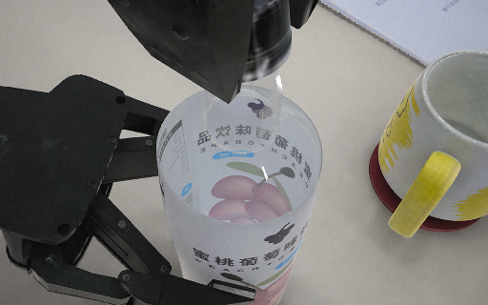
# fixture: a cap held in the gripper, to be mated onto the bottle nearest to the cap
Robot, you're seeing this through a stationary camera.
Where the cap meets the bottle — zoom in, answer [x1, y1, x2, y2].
[180, 0, 360, 180]
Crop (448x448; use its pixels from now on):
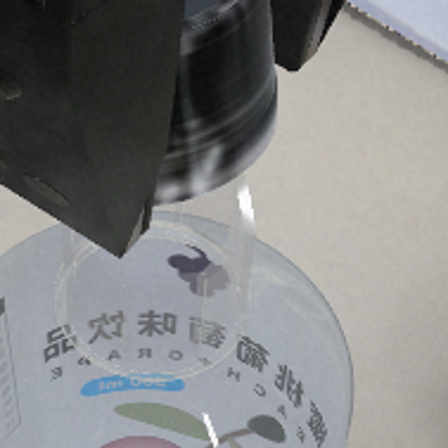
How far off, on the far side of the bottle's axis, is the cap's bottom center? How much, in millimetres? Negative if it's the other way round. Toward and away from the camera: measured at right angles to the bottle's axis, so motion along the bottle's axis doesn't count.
2.1
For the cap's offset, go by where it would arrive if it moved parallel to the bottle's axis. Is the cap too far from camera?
Yes
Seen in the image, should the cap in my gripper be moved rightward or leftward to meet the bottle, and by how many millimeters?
Rightward, 1.7 mm
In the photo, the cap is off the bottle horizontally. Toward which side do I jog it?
The right side
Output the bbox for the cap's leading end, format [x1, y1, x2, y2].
[14, 44, 278, 210]
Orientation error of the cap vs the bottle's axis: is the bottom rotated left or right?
Right
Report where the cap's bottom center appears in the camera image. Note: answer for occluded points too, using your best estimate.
[144, 121]
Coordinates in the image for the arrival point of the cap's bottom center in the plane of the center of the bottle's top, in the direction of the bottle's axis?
[143, 196]
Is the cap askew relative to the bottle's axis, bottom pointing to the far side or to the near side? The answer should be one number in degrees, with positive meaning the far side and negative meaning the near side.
-6
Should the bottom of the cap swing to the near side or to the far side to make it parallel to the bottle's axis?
Far side
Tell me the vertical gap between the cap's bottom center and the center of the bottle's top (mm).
12.9
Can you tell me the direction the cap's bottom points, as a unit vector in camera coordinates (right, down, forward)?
[0.09, 0.64, 0.76]
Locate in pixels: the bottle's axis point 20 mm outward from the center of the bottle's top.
[160, 87]
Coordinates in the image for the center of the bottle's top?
[156, 208]
